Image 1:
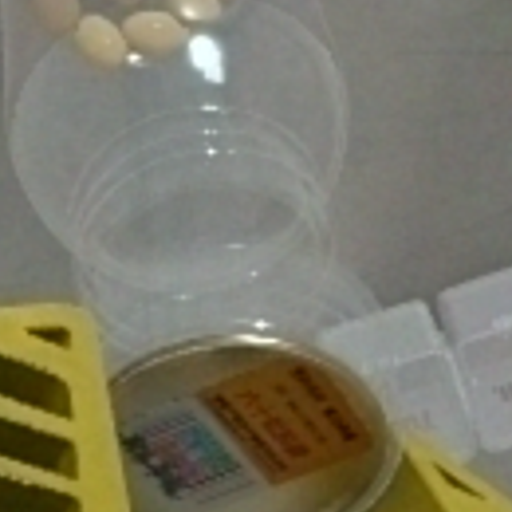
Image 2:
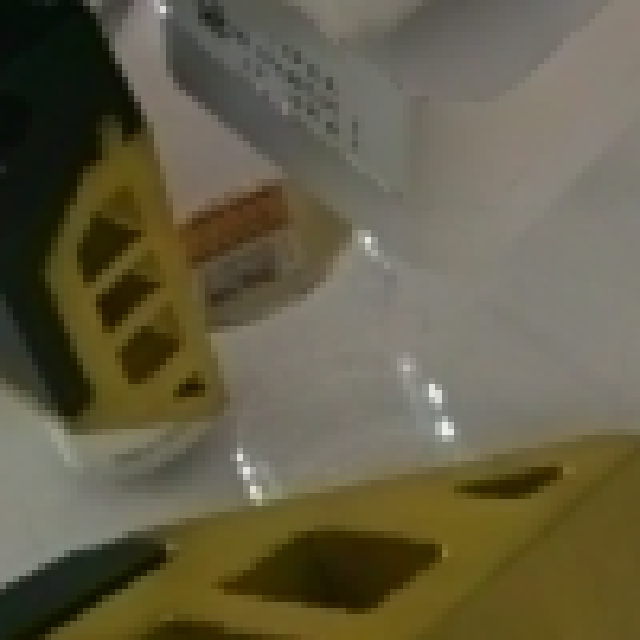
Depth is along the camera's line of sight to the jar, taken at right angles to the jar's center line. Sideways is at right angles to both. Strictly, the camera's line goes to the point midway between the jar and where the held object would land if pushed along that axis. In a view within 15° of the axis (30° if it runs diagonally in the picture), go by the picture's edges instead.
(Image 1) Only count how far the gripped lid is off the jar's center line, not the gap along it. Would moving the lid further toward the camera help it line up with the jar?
No

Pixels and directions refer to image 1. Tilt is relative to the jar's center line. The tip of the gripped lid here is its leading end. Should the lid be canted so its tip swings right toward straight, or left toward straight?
Left
